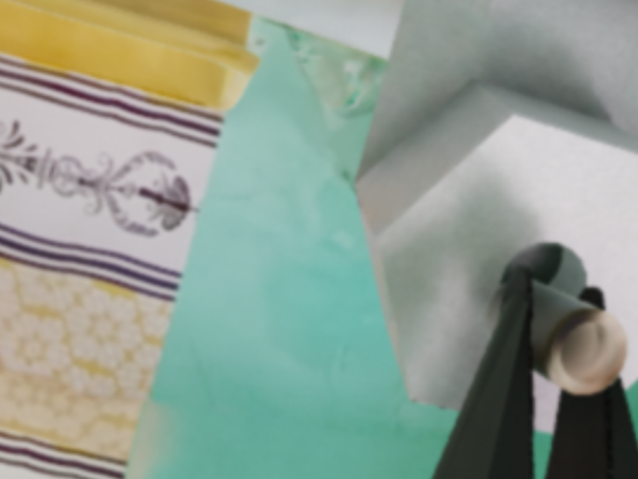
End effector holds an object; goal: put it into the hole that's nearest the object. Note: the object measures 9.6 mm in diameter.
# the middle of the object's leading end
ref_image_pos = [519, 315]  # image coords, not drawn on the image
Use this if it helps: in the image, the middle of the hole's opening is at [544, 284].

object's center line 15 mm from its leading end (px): [568, 342]
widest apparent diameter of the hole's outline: 89 px
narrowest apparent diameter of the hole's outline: 81 px
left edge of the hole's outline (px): [500, 287]
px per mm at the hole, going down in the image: 7.4
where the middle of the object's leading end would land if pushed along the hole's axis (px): [508, 298]
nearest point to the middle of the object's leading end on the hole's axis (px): [556, 301]

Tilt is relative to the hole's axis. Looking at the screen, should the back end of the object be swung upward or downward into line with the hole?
downward

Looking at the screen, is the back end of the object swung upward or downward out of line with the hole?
upward

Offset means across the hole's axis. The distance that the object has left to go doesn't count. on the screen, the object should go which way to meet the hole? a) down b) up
b

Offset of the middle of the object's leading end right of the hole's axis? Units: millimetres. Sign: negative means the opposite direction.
-4.7

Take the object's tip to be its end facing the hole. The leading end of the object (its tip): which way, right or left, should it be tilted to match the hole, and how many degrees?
Right, 8°

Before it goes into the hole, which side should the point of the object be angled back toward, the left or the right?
It should be angled back toward the right.
